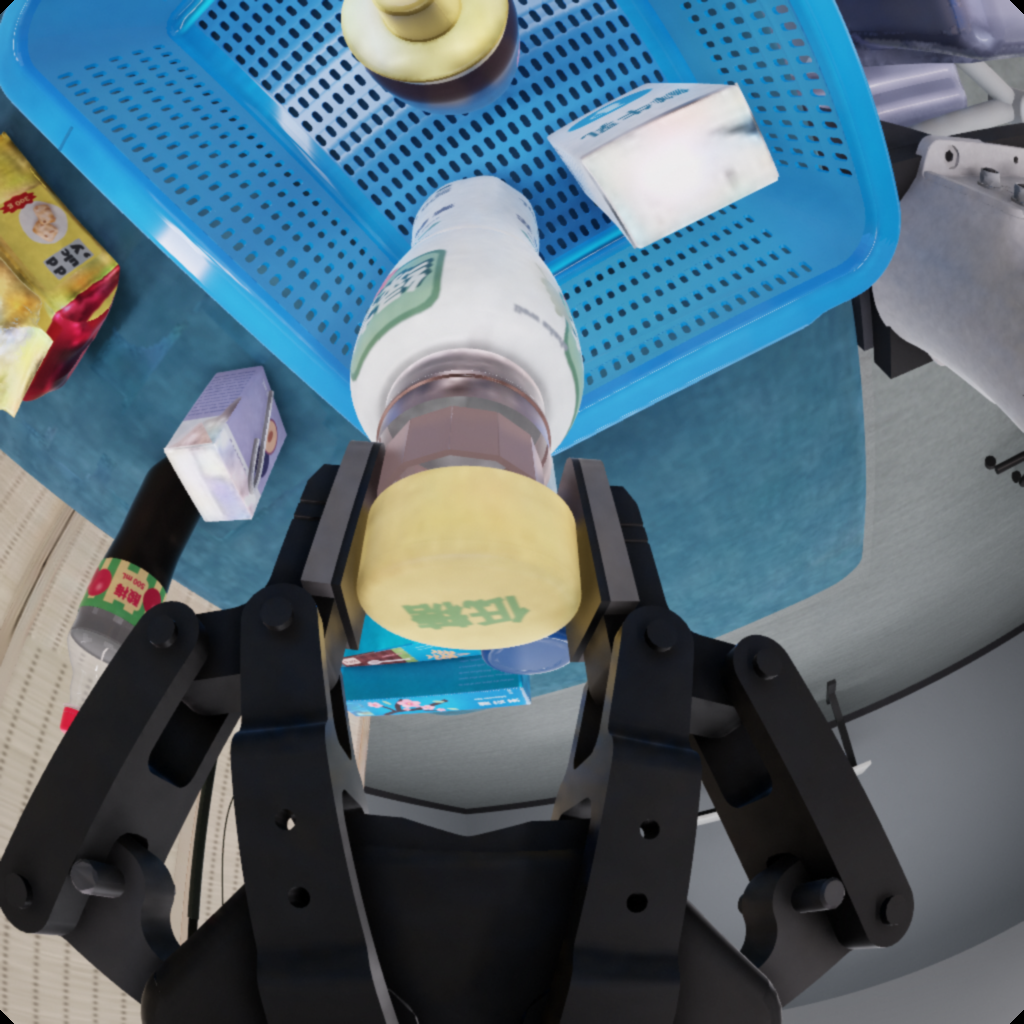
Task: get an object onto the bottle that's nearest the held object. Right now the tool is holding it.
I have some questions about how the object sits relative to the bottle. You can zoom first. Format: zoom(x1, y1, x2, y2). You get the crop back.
zoom(320, 410, 630, 720)
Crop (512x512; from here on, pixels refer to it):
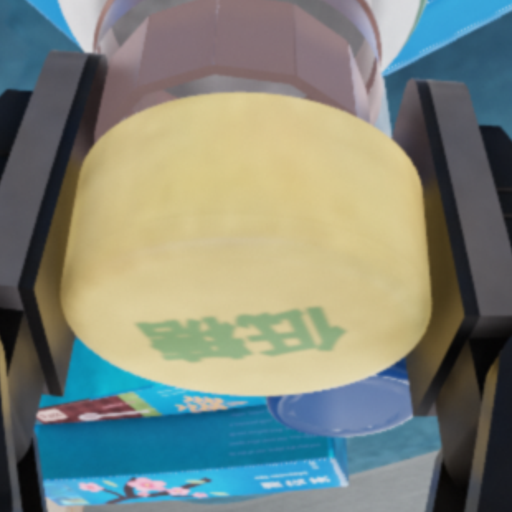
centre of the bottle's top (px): [232, 174]
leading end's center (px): [249, 205]
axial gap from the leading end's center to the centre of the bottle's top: 4.6 mm
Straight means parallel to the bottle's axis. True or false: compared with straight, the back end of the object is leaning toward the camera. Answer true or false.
false
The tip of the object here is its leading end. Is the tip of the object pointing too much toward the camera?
Yes
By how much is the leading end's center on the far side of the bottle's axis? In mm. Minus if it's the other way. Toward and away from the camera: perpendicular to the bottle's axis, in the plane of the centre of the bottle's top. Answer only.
0.3
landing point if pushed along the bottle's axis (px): [250, 176]
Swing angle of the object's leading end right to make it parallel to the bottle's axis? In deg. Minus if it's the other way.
-1
